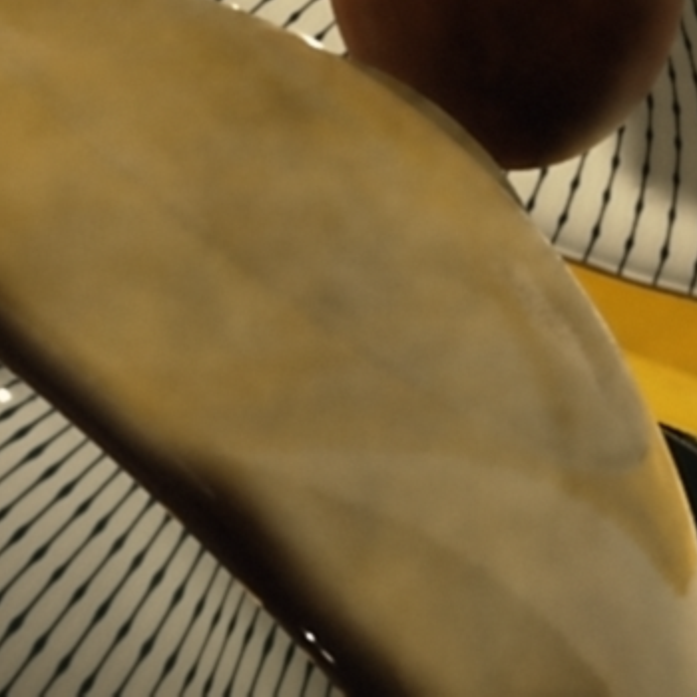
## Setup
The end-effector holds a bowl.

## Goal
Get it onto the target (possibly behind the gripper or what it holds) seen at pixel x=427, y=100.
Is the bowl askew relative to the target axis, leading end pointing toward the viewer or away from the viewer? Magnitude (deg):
16 degrees away

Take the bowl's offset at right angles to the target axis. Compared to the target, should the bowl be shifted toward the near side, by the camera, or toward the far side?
Toward the near side, 3.5 mm.

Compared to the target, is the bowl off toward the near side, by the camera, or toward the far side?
Toward the far side, 3.5 mm.

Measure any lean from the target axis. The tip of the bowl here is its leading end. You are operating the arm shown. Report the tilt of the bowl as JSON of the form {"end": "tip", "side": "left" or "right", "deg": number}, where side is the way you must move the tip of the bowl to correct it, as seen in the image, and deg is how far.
{"end": "tip", "side": "left", "deg": 5}

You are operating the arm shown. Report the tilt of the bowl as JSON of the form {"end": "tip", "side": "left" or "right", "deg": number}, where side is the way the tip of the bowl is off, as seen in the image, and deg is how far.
{"end": "tip", "side": "right", "deg": 5}
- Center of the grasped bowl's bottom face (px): (350, 221)
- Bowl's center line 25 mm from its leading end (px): (229, 389)
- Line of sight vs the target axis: 62 degrees
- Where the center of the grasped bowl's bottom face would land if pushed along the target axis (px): (413, 109)
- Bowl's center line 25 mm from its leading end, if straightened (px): (234, 427)
